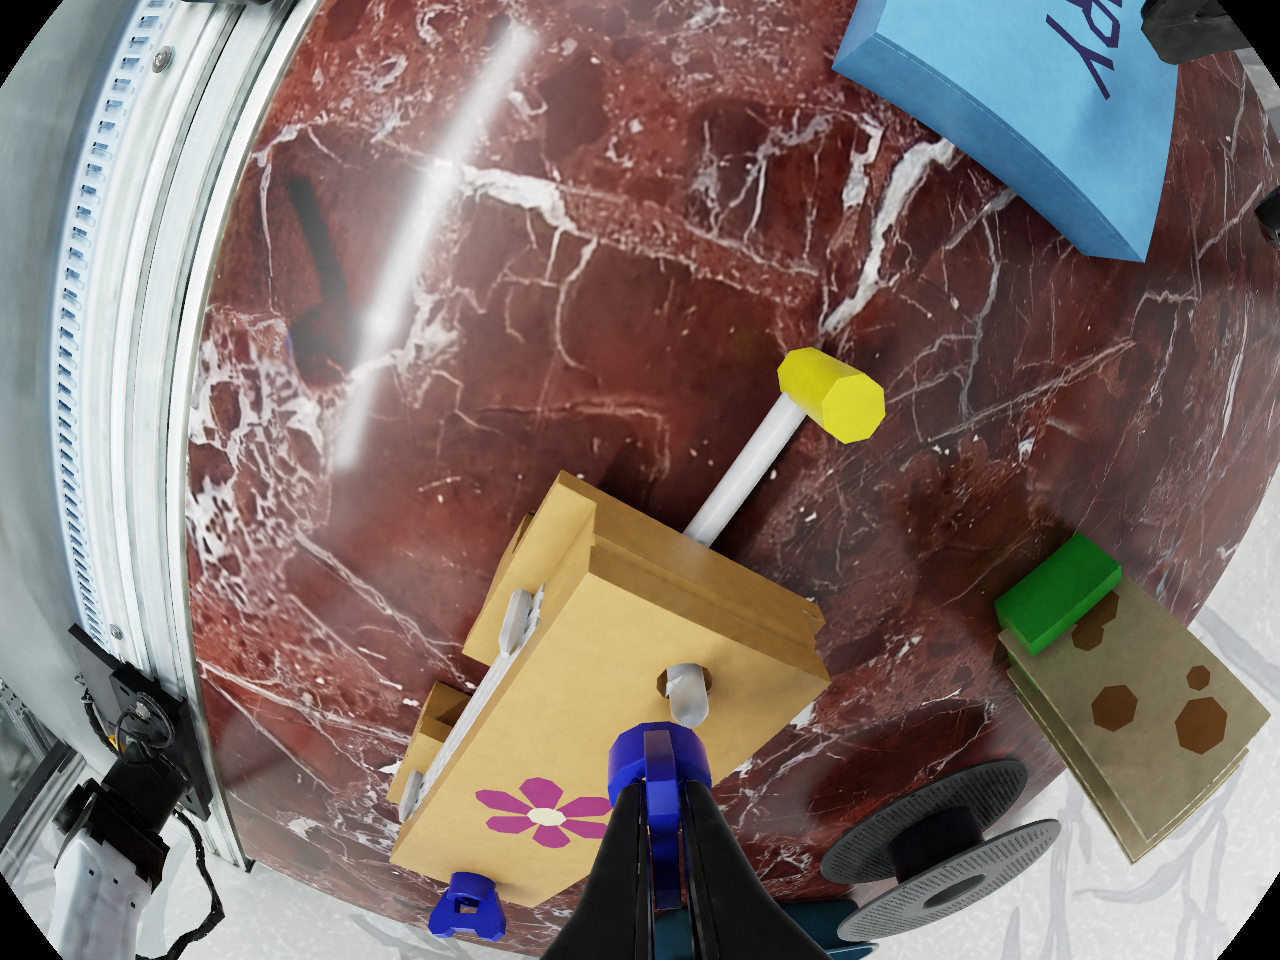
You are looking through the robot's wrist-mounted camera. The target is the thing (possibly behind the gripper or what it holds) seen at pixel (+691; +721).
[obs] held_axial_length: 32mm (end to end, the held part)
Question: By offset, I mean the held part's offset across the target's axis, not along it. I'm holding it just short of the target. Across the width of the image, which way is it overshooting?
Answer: To the left.

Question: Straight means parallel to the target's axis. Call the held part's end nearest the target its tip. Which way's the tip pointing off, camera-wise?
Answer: Away from the camera.

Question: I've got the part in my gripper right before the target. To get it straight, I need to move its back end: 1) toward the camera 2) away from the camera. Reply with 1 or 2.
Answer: 2
